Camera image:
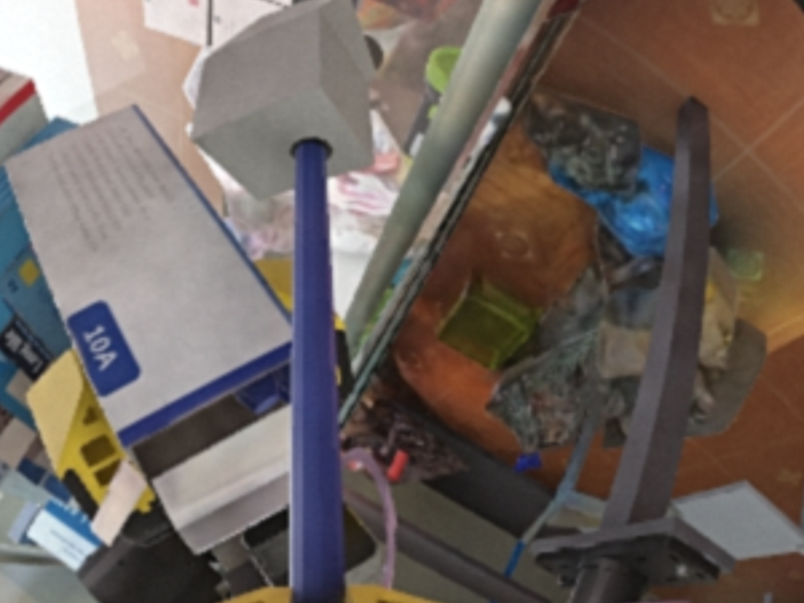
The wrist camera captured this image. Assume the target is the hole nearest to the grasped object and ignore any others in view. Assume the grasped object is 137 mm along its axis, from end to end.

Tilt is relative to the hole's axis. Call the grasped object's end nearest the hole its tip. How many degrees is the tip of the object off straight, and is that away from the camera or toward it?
5.7°, away from the camera
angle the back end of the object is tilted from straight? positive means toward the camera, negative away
+5.7°
